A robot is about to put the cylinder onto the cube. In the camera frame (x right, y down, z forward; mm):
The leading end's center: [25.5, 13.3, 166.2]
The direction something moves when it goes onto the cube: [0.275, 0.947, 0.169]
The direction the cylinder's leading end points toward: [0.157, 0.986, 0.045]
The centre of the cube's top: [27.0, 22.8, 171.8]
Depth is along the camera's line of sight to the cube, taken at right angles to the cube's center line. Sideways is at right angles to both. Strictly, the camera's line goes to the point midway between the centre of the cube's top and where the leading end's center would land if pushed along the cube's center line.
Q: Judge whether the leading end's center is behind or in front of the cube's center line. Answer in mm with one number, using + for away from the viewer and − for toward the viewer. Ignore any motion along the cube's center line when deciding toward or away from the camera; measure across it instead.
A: -3.8
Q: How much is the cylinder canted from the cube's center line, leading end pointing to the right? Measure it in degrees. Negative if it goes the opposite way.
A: -6.2
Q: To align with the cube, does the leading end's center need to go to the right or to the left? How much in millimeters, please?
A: left, 1.7 mm
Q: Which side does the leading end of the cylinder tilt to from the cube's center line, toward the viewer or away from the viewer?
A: toward
